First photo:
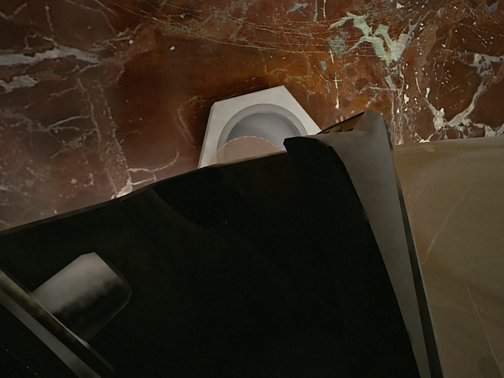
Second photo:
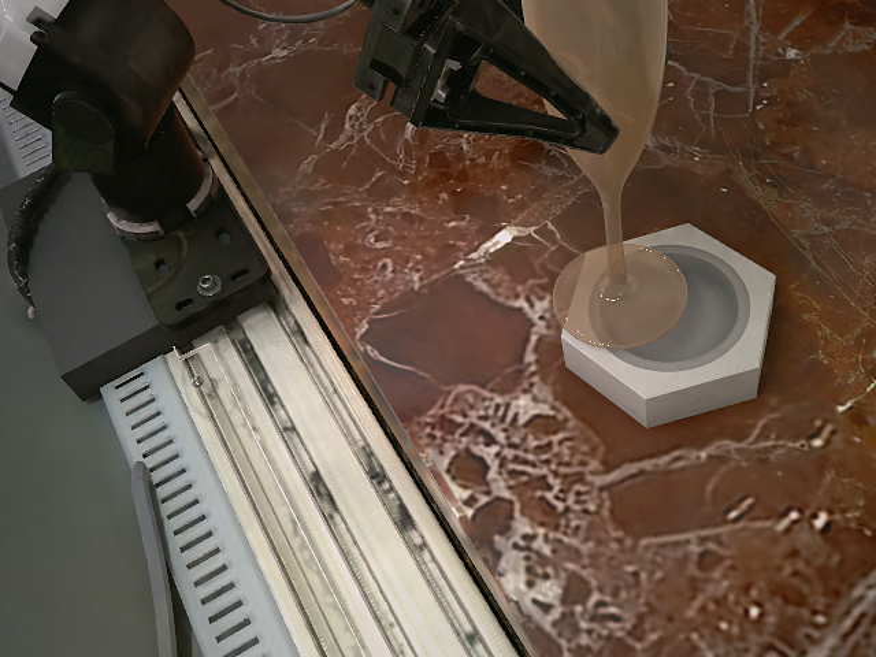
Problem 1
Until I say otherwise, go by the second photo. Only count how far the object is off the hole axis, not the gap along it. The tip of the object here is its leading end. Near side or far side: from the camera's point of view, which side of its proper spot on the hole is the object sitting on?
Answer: Far side
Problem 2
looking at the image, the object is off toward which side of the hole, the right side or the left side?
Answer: the left side
